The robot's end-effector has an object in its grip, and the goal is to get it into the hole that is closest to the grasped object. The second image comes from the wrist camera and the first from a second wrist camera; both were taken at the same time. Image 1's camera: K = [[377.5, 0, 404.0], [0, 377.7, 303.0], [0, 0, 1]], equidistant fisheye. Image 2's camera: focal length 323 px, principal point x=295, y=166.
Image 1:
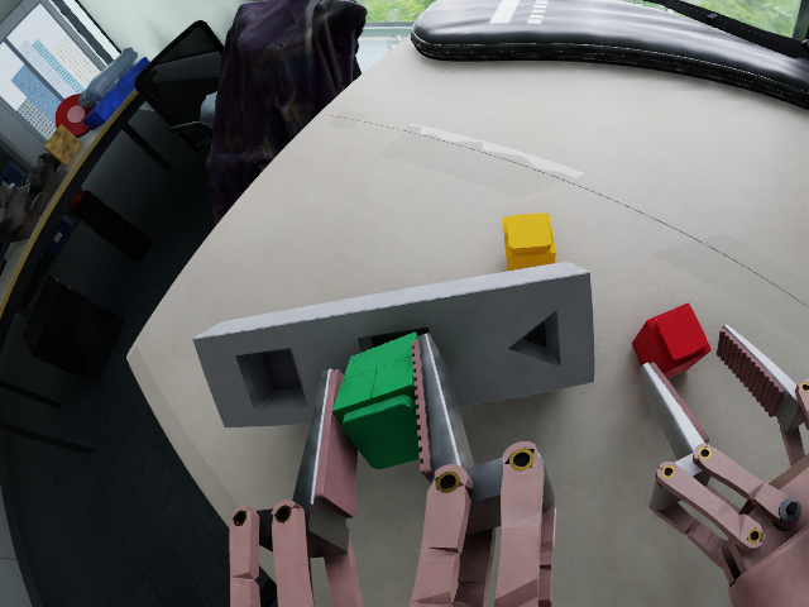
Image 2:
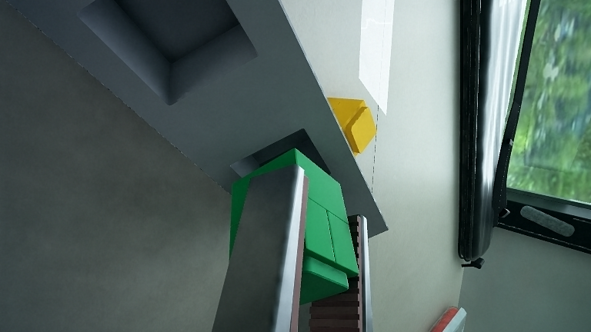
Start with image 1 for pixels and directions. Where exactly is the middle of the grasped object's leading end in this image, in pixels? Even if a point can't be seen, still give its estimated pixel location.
x=398, y=373

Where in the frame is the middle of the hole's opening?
x=399, y=365

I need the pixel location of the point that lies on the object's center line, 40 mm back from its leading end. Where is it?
x=390, y=433

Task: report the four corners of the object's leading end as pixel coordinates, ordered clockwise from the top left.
x=350, y=356, x=415, y=331, x=444, y=388, x=382, y=409

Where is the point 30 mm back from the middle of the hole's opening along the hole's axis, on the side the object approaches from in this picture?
x=391, y=395

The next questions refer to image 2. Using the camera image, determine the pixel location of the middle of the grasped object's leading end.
x=287, y=184

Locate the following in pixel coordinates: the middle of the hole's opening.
x=283, y=169

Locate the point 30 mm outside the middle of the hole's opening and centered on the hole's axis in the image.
x=301, y=229

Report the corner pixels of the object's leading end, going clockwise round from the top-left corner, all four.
x=231, y=183, x=294, y=147, x=340, y=184, x=281, y=212

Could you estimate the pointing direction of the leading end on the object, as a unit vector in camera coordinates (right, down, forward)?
[-0.09, -0.78, 0.62]

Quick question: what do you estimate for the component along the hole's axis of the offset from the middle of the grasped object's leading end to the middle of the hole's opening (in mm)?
8 mm

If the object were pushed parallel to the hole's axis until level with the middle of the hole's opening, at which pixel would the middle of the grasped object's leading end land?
x=283, y=170

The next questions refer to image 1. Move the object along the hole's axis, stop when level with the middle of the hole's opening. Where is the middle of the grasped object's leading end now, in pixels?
x=399, y=366

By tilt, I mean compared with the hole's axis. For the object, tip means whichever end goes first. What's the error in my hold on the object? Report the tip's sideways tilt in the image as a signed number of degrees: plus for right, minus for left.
-3.8°

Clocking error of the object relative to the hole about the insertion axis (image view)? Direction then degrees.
CCW 13.5 deg

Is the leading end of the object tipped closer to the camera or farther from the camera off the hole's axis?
closer

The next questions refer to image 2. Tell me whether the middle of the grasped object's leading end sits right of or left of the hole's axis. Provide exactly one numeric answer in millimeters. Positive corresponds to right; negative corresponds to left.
0
